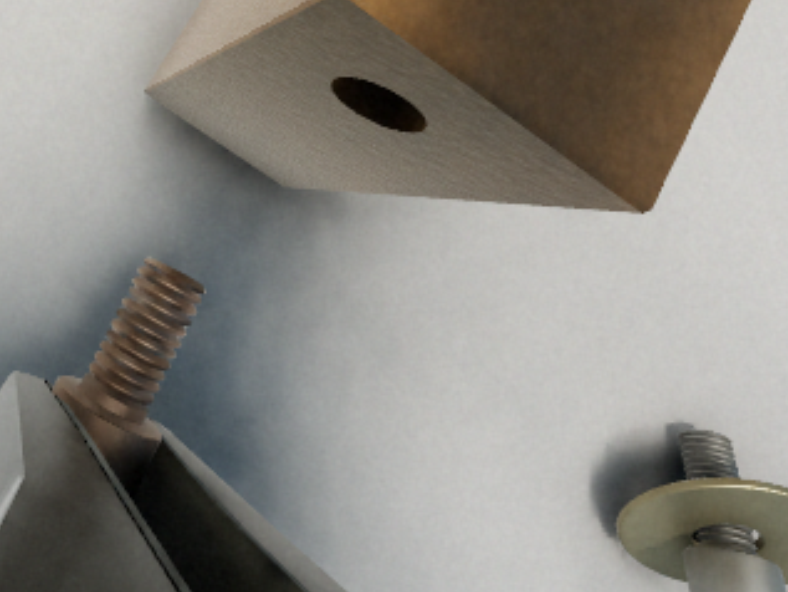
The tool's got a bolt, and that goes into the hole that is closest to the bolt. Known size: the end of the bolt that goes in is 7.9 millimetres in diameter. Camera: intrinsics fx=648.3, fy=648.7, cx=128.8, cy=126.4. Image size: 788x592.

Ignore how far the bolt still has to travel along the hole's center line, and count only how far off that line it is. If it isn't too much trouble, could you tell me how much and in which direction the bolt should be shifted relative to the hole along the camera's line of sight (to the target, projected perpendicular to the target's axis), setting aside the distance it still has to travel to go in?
7.4 mm toward the camera
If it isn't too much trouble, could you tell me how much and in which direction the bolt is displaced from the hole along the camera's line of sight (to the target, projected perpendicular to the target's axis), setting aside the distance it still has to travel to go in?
7.4 mm away from the camera
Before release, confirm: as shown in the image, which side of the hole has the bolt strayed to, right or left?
Left
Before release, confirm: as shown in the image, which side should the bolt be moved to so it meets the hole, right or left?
Right
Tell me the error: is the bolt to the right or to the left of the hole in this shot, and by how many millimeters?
To the left, 9.4 millimeters
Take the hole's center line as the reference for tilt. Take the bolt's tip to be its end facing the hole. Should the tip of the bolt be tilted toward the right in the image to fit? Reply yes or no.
yes
